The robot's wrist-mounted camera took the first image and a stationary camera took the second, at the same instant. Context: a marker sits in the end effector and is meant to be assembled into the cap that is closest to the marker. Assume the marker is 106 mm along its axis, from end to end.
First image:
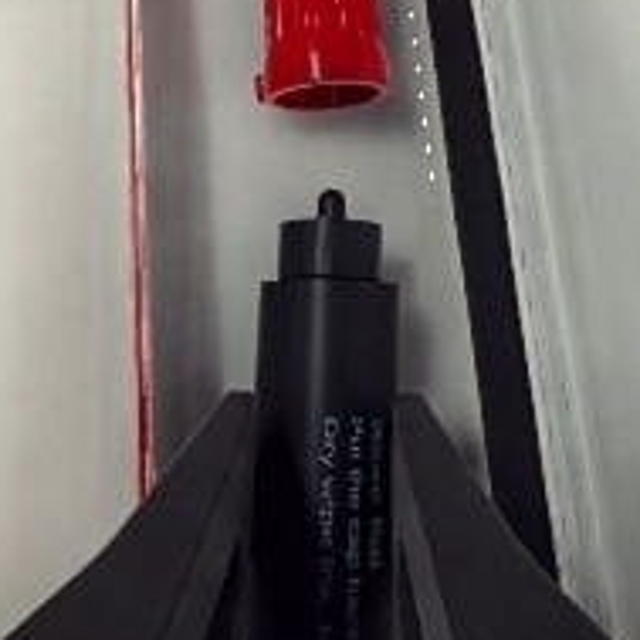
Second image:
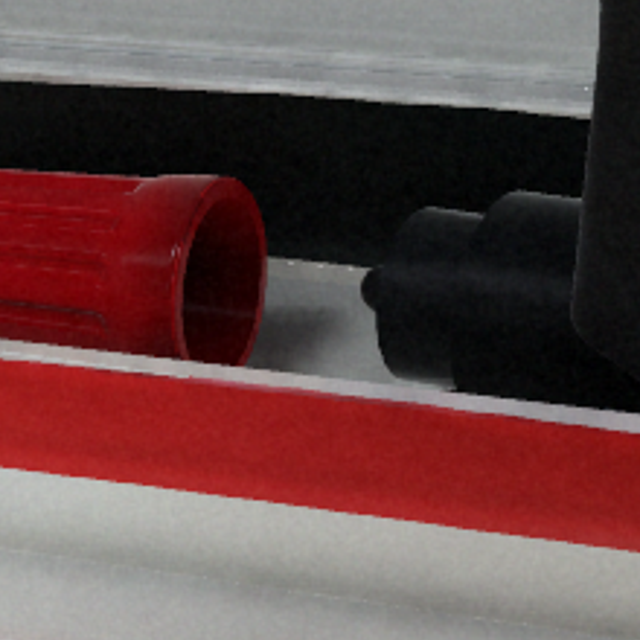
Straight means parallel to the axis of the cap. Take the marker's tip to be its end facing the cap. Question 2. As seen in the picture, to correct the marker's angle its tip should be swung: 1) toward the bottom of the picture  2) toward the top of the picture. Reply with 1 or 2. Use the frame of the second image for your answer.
1
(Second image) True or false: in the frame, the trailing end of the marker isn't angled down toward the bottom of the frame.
False
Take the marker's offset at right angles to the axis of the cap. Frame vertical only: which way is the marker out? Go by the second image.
Toward the top
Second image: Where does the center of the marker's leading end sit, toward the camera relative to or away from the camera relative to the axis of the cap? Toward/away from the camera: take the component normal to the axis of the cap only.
toward
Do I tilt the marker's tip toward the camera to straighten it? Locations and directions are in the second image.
Yes.
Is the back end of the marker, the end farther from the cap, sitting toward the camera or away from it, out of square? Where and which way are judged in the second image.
Toward the camera
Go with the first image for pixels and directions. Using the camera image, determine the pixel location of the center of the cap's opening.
(327, 97)
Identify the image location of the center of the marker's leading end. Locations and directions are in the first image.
(332, 187)
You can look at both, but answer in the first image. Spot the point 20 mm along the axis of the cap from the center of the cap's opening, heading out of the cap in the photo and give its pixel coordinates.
(339, 242)
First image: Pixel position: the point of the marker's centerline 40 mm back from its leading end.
(322, 524)
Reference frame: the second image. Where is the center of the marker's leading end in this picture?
(363, 285)
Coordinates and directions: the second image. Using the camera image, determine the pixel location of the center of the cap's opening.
(222, 288)
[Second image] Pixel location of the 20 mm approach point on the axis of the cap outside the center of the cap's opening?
(452, 313)
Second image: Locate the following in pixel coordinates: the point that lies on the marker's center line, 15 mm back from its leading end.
(533, 313)
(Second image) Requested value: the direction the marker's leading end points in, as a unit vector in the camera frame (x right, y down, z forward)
[-0.85, -0.16, 0.50]
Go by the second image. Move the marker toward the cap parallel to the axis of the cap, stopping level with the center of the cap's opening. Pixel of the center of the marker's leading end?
(214, 270)
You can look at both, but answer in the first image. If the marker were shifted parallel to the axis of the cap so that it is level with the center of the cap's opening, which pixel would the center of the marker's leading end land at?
(324, 93)
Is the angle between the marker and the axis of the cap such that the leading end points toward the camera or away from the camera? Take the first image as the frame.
away
